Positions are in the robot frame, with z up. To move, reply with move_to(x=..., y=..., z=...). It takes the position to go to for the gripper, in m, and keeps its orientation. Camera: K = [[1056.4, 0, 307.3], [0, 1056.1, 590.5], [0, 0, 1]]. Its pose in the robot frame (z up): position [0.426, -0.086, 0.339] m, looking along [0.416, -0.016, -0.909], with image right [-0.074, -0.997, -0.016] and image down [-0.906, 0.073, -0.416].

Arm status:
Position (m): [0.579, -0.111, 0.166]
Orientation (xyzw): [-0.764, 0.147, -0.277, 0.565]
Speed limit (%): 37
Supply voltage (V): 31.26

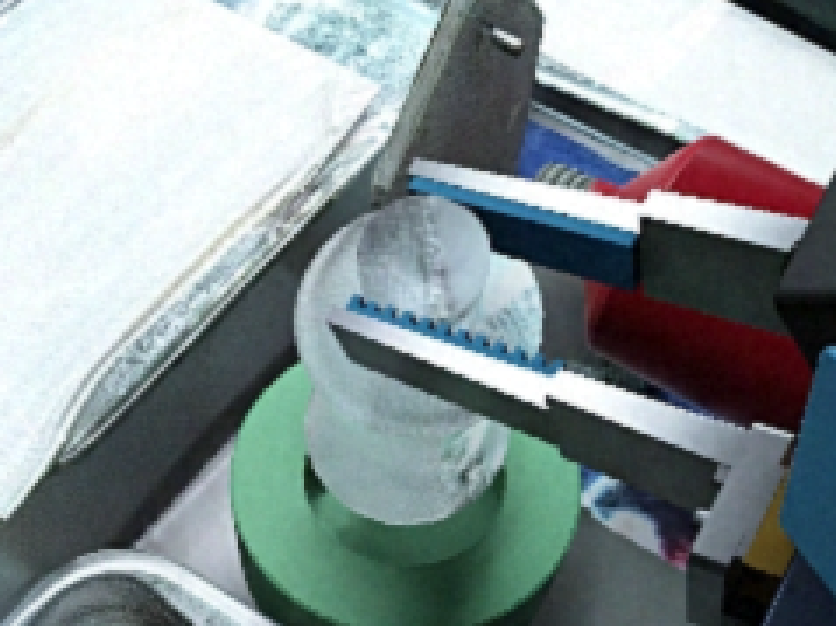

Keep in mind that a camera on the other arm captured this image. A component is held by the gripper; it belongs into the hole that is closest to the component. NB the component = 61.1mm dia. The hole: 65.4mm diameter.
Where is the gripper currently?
[0.579, -0.111, 0.166]
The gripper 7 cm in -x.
move_to(x=0.509, y=-0.111, z=0.166)
